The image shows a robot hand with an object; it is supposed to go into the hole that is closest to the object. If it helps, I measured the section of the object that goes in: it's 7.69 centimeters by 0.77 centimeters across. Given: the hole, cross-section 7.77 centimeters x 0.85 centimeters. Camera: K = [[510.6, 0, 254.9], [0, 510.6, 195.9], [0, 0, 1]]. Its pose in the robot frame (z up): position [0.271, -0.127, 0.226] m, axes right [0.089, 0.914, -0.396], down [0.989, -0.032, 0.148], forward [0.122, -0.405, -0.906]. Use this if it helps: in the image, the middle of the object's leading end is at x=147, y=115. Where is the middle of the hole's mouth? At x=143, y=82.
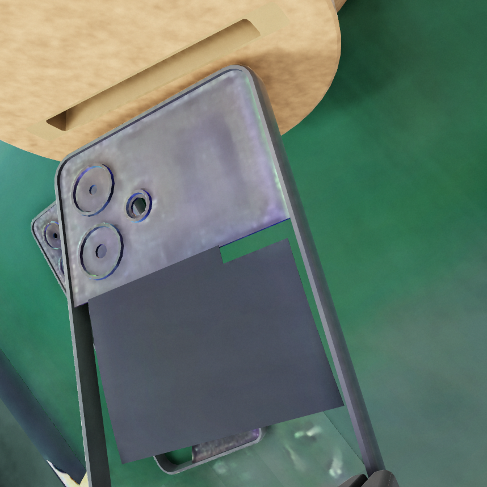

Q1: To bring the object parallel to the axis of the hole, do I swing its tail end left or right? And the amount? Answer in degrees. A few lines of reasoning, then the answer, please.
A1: Leading end at x=147, y=115
50 mm back along its center line: x=180, y=267
If it were straight, that would be at x=152, y=270
The difference has a component of 28.4 px right
At about 3.69 px/mm, that's 28.4 / 3.69 = 7.7 mm
Its tail end leans asin(7.7 / 50) = 9° that way, so its leading end points left
Answer: Left, 9°
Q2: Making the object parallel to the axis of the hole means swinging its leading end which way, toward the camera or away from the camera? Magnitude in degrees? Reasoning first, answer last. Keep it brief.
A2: If it were straight, the object would be seen about 57° from end-on
It's seen about 57° from end-on
Its tail end leans 57 - 57 = 0°
Answer: 0°
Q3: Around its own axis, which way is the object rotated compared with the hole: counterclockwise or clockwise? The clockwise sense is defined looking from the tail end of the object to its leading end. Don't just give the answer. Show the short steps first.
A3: Across its leading end, its midline runs from x=66, y=160 to x=241, y=63
Matched to the hole, that would run from x=70, y=161 to x=238, y=61
So it's rolled about 3° clockwise
Answer: Clockwise
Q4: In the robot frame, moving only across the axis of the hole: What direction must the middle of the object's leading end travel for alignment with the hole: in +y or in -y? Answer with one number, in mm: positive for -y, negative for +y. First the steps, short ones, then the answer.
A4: Move right ≈ -0.8 mm, along [0.09, 0.81, -0.58]
Move away from the camera ≈ -9.0 mm, along [0.50, -0.54, -0.68]
y: -0.8 × 0.81 + -9.0 × -0.54 = 4.2 mm
Answer: -4.2
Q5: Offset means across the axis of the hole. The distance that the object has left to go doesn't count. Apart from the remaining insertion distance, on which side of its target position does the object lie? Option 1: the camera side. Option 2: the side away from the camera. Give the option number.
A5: 2
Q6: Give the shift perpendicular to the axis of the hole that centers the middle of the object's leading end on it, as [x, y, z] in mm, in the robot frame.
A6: [-4.6, 4.1, 6.5]
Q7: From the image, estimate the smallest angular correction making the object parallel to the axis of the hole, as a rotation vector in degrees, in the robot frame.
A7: [4, -5, -6]
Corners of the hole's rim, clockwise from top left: x=43, y=121, x=246, y=17, x=262, y=35, x=64, y=131
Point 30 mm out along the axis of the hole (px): x=146, y=170
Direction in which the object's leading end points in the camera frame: [-0.26, -0.90, 0.36]
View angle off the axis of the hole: 53°
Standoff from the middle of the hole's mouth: 6.0 mm
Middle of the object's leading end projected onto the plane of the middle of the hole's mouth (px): x=147, y=99
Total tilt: 9°
